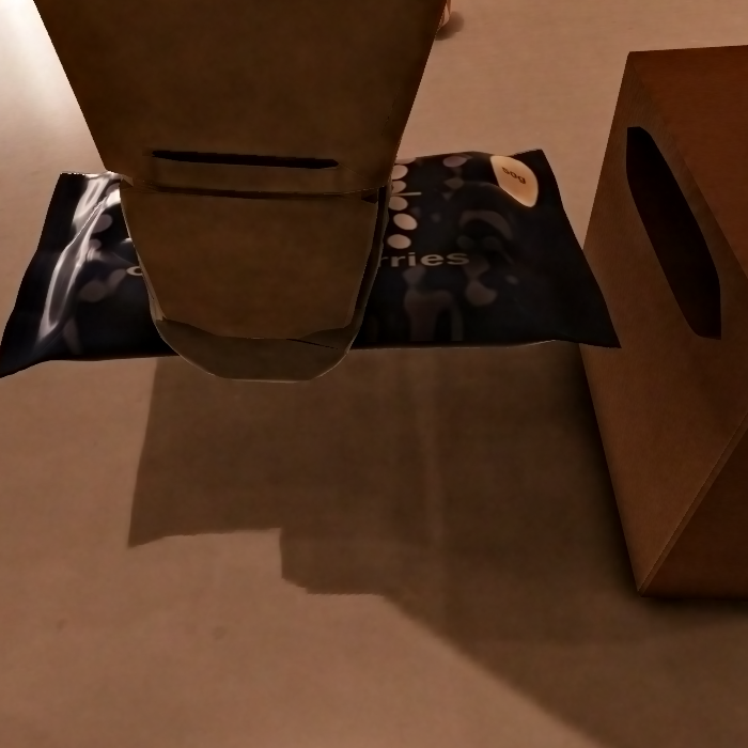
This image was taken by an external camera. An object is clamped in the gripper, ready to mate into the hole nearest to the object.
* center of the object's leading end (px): (577, 231)
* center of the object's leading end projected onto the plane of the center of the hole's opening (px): (651, 230)

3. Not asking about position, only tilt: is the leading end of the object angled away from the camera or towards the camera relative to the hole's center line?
away
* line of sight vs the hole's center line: 70°
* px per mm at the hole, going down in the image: 5.2
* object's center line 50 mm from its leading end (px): (340, 240)
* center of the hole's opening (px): (664, 217)

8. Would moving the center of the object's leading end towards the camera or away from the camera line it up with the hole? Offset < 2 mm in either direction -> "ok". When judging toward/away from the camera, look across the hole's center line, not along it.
towards
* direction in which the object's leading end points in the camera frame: [1.00, -0.03, -0.04]

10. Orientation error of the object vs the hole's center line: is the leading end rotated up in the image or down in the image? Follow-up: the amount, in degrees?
up, 1°
